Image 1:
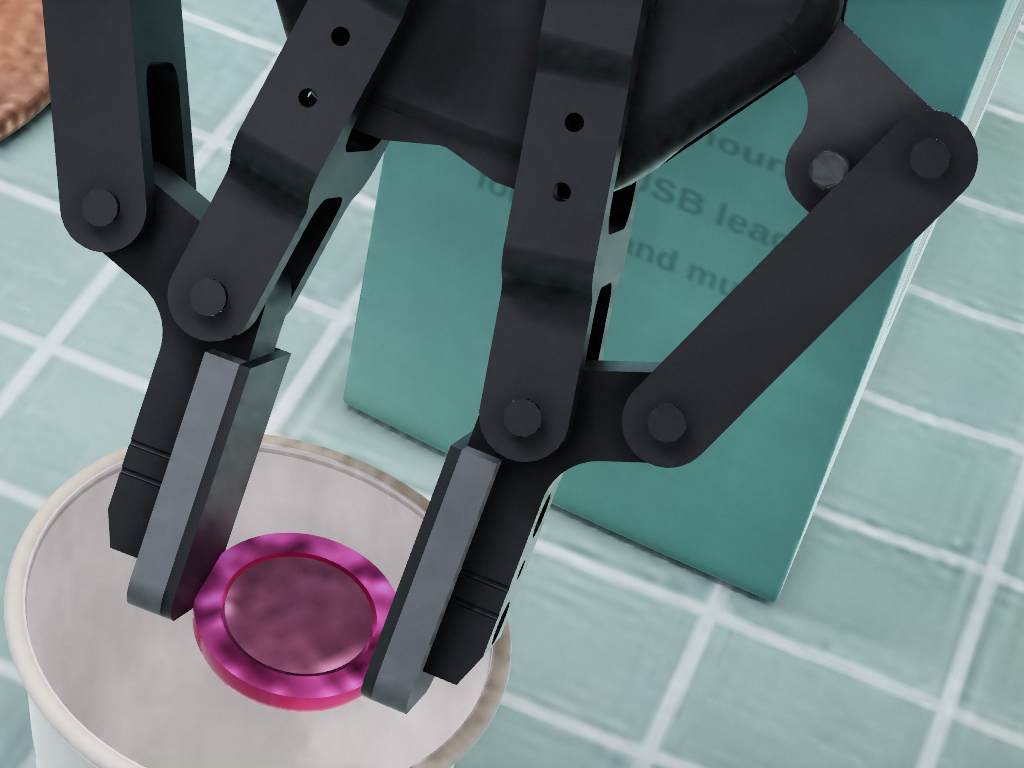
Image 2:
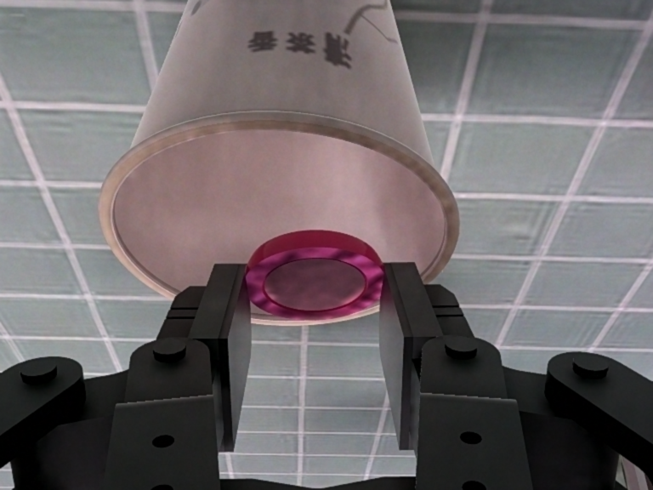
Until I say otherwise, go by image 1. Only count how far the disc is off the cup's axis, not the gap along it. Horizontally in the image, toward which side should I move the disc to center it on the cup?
The left.
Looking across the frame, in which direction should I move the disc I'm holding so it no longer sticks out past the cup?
To the left.
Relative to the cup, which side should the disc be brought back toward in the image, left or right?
Left
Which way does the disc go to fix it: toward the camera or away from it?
Away from the camera, 7.2 mm.
